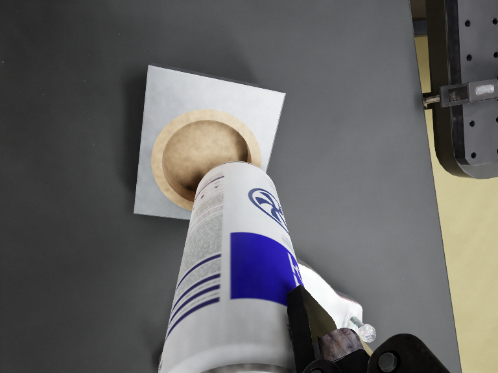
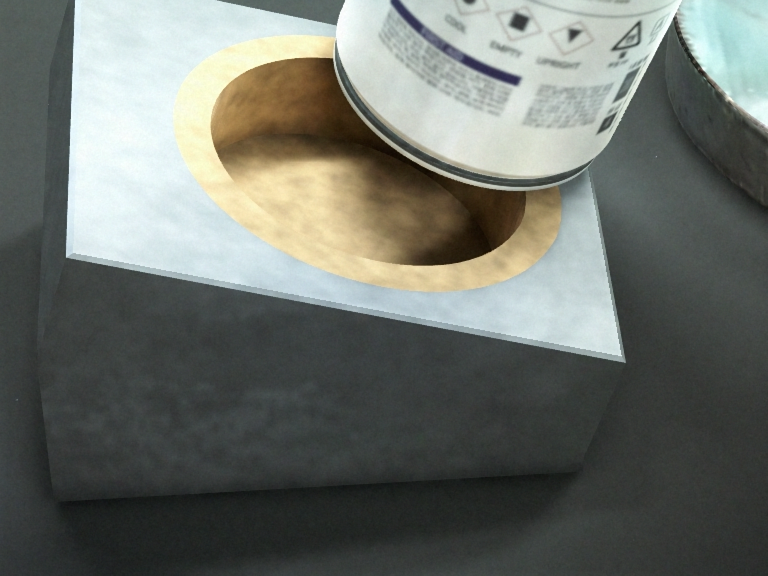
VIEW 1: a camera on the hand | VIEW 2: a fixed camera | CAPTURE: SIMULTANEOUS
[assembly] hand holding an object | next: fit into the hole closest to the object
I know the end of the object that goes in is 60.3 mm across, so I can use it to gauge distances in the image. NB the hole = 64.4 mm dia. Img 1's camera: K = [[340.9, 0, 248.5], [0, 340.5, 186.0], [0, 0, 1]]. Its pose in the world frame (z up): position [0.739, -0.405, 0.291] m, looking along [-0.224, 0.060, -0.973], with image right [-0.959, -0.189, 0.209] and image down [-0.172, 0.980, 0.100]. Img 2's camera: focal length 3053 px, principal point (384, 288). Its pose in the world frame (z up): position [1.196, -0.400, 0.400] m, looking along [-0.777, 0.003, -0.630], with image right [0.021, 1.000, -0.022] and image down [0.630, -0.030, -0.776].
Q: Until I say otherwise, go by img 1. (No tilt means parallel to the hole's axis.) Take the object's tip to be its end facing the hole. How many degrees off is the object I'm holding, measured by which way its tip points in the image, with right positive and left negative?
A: 5°
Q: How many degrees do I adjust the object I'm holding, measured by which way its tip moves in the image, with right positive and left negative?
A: -5°
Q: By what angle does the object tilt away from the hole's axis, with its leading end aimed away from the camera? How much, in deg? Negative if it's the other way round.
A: 0
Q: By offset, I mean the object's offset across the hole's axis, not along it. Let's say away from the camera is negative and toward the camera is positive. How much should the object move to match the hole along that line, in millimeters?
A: +29 mm
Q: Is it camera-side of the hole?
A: No.
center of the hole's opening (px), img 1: (207, 164)
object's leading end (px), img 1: (236, 196)
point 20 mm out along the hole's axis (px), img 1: (208, 174)
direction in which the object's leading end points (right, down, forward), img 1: [-0.05, -0.41, 0.91]
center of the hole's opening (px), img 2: (369, 157)
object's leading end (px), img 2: (468, 91)
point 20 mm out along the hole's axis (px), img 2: (398, 77)
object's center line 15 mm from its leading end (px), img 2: (493, 36)
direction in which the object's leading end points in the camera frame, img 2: [-0.32, 0.68, 0.65]
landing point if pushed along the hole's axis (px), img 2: (463, 103)
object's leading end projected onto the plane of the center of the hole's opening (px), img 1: (235, 195)
